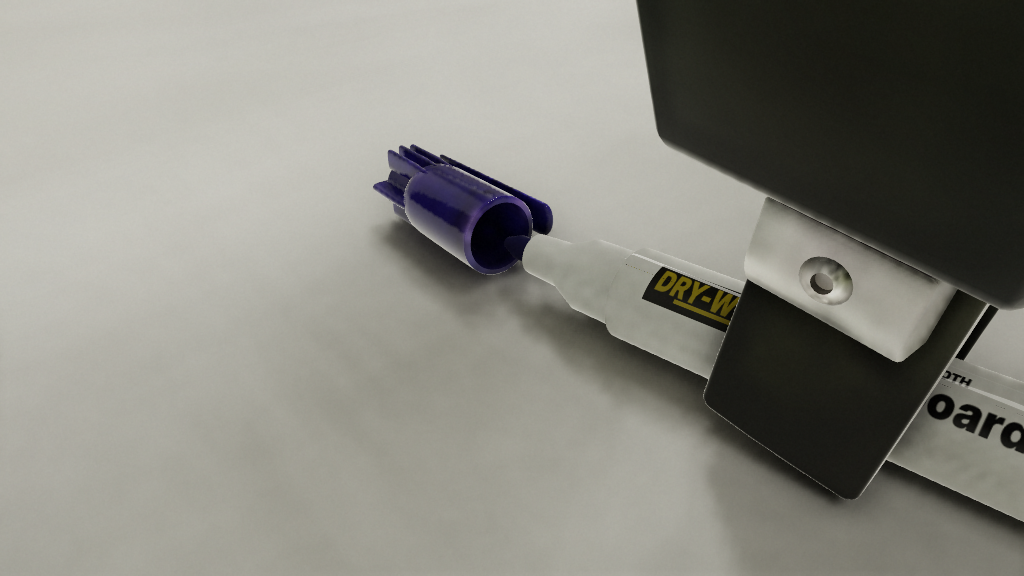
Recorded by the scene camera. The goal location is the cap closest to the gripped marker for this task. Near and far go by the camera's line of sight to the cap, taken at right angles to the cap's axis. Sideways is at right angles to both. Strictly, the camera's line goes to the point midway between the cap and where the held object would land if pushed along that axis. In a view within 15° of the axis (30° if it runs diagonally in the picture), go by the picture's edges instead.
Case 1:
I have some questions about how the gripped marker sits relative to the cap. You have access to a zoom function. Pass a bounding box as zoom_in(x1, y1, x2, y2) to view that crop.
zoom_in(430, 150, 640, 360)
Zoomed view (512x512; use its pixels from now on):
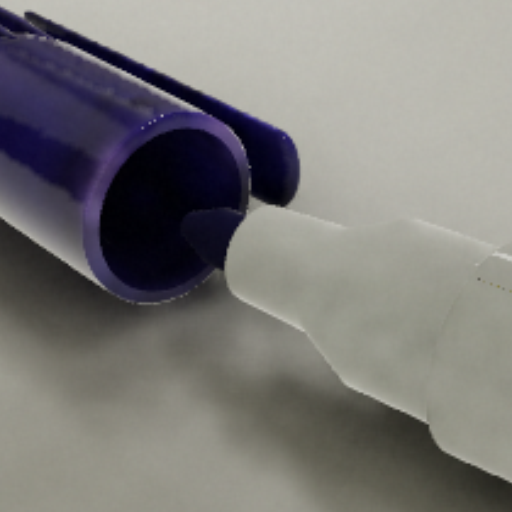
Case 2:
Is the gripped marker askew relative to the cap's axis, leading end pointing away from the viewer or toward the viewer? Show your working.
Leading end at [185, 222]
20 mm back along its center line: [394, 307]
If it were straight, that would be at [356, 323]
The difference has a component of 28.1 px away from the viewer
At about 9.79 px/mm, that's 28.1 / 9.79 = 2.9 mm
Its back end leans asin(2.9 / 20) = 8° that way, so its leading end points toward the viewer
Answer: Toward
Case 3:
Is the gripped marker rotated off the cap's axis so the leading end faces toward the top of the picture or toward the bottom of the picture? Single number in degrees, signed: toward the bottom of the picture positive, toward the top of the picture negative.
6
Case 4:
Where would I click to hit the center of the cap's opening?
[171, 210]
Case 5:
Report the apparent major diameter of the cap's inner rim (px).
173 px
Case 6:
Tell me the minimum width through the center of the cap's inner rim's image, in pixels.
130 px
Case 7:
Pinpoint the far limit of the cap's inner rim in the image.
[225, 242]
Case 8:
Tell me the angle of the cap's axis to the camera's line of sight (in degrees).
41°
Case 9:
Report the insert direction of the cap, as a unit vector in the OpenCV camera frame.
[-0.58, -0.38, 0.72]
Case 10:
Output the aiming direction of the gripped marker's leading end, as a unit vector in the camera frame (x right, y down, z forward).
[-0.72, -0.33, 0.61]
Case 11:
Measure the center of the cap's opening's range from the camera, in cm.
13.8 cm
